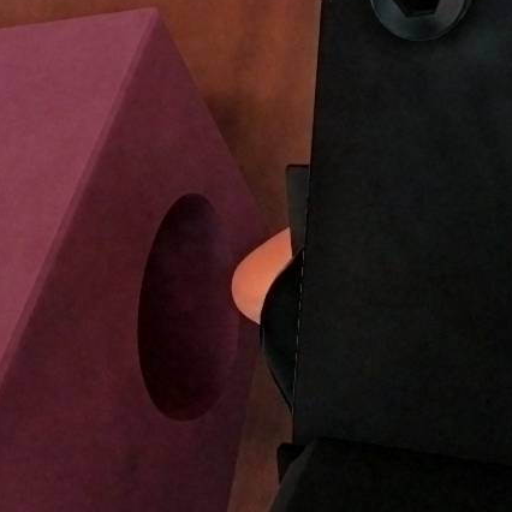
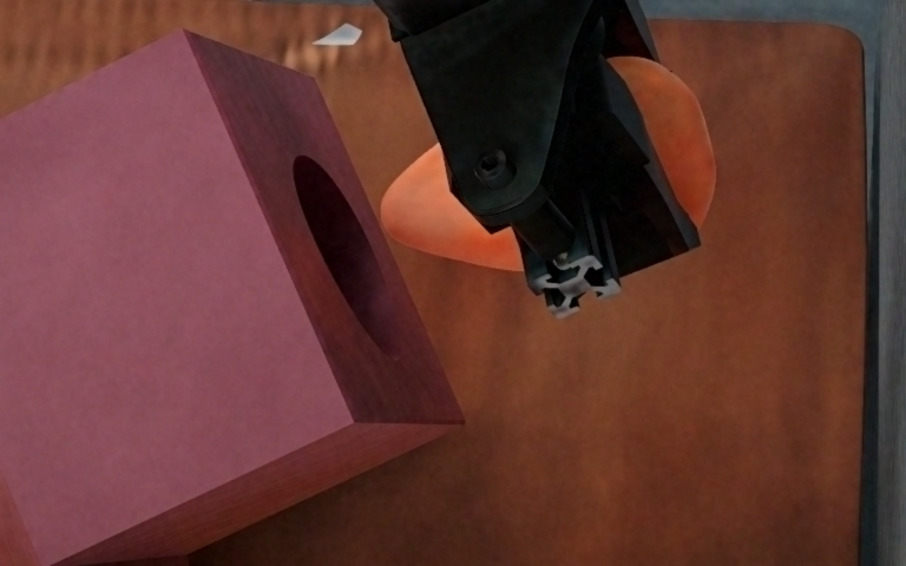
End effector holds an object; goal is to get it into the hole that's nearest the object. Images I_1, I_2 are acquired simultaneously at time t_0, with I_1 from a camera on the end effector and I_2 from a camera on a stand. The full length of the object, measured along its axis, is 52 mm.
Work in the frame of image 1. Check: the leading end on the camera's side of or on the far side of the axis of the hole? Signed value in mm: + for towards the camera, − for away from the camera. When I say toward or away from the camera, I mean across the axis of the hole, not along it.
2
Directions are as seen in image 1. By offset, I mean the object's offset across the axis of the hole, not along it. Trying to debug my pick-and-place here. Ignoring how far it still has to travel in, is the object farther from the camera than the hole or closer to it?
Closer
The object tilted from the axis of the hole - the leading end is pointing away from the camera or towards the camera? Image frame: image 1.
Towards
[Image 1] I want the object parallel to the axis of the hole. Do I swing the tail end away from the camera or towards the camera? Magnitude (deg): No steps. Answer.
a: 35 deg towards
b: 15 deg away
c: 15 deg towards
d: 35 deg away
c
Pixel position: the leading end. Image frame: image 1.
[231, 289]
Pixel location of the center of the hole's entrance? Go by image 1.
[196, 308]
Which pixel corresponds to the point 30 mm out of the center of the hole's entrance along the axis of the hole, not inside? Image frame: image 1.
[385, 308]
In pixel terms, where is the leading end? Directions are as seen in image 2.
[381, 219]
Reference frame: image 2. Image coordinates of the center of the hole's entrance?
[348, 254]
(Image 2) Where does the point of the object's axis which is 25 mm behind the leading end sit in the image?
[536, 181]
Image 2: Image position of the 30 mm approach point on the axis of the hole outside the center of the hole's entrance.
[519, 172]
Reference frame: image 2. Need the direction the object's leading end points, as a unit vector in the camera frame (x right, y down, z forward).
[-0.97, 0.24, 0.02]
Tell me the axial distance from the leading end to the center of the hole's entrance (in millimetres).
7
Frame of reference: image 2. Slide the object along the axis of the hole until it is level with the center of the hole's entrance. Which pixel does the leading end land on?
[343, 237]
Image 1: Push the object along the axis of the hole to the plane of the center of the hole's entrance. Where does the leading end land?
[191, 289]
